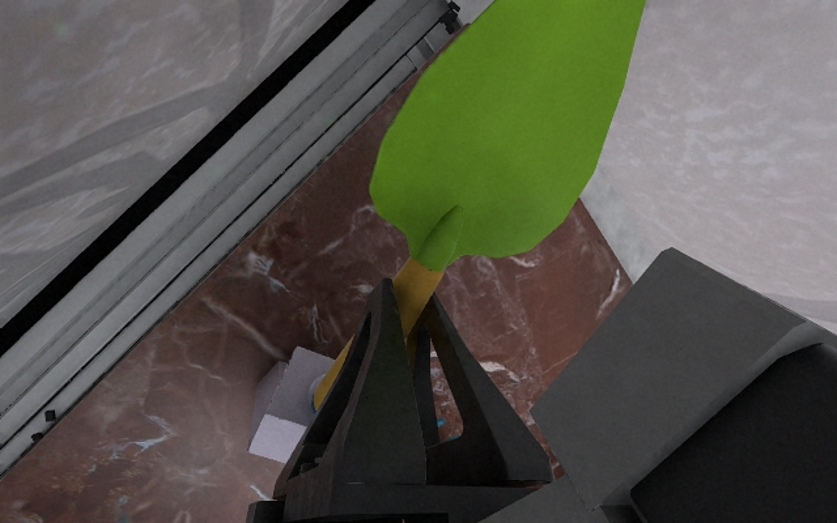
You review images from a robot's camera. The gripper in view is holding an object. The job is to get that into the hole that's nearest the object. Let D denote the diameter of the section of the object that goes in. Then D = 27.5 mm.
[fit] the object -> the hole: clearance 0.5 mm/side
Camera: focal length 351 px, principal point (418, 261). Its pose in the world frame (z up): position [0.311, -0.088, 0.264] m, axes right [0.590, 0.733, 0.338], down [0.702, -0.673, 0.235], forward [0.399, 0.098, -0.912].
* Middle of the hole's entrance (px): (334, 396)
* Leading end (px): (335, 405)
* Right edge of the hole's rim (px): (358, 402)
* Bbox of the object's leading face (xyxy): [311, 383, 359, 430]
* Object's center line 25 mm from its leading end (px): (353, 378)
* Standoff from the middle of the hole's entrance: 7.2 mm
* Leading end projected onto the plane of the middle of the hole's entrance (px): (331, 411)
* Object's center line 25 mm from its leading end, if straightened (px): (351, 382)

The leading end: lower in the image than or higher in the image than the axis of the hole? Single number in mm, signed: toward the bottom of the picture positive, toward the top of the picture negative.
8.8

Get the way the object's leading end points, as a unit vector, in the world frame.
[0.44, -0.79, -0.43]

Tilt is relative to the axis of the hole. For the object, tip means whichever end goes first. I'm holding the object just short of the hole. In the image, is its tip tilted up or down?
Down

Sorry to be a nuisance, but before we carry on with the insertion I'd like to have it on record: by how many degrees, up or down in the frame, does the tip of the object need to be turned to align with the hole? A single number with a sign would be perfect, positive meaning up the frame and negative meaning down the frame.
+6°

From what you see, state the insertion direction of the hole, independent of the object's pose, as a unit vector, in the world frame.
[0.44, -0.74, -0.51]

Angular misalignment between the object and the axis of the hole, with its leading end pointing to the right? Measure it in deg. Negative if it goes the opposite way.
-1
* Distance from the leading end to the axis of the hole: 8.8 mm
